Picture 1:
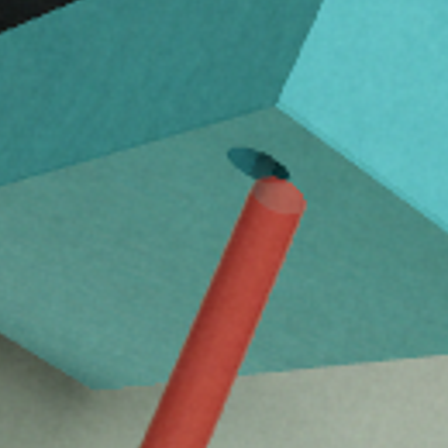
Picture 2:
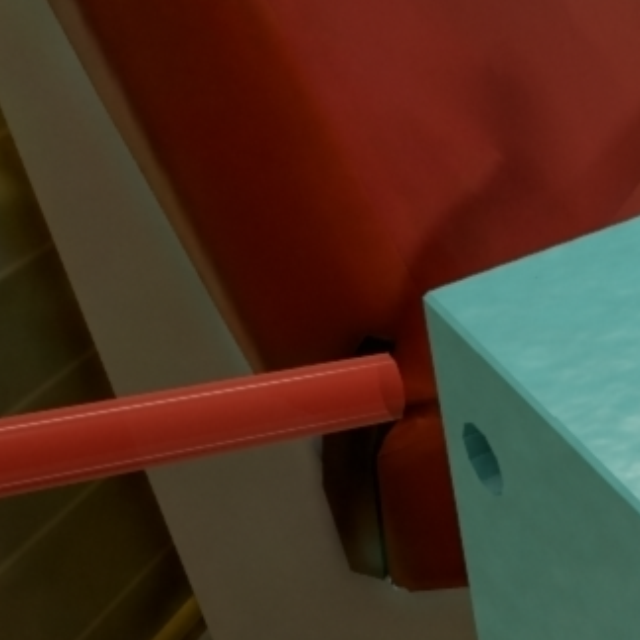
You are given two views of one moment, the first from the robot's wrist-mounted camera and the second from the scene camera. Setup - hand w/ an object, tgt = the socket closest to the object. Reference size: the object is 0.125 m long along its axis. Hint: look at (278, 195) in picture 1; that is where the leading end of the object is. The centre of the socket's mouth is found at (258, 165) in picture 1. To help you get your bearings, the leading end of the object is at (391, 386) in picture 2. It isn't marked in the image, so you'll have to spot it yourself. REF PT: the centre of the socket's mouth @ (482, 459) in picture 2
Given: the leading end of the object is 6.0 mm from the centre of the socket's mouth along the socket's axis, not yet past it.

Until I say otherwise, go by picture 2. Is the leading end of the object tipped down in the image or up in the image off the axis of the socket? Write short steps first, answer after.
Leading end at (391, 386)
20 mm back along its center line: (117, 436)
If it were straight, that would be at (131, 486)
The difference has a component of 51.4 px up in the image
At about 13.99 px/mm, that's 51.4 / 13.99 = 3.7 mm
Its tail end leans asin(3.7 / 20) = 11° that way, so its leading end points down in the image
Final answer: down
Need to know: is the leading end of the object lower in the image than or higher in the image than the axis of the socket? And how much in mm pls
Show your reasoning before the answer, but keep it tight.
Leading end at (391, 386), socket at (482, 459)
Gap along the axis ≈ 6.0 mm
Pushed straight in, it lands at (460, 359)
Its miss has a component of 100.8 px up in the image
Scale that way ≈ 12.08 px/mm
Offset = 100.8 / 12.08 = 8.3 mm
Final answer: 8.3 mm higher
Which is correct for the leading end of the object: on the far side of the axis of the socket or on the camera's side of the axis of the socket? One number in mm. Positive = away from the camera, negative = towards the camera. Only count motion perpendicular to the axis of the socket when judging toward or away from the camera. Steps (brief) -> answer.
Picture 2: leading end at (391, 386), socket at (482, 459)
Picture 1: leading end at (278, 195), socket at (258, 165)
Let g be the gap along the axis, d the offset away from picture 2's camera, and s the offset downward in picture 2
s ≈ -8.3 mm
In picture 2 it looks 4.1 mm out along the axis: 0.95 g + 0.3 d + 0.01 s = 4.1
In picture 1 it looks 2.9 mm across the axis (right is positive): -0.97 d + 0.25 s = 2.9
Solving: g = 6.0 mm, d = -5.1 mm
Final answer: -5.1
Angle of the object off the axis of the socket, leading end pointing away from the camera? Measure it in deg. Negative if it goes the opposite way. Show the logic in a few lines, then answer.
If it were straight, the object would be seen about 74° from end-on
It's seen about 71° from end-on
Its tail end leans 74 - 71 = 3° towards the camera, so its leading end points away from the camera
Final answer: 3
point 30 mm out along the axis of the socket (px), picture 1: (137, 432)
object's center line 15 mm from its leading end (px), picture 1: (225, 323)
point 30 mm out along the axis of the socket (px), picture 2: (115, 616)
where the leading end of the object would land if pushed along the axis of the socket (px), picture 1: (302, 143)
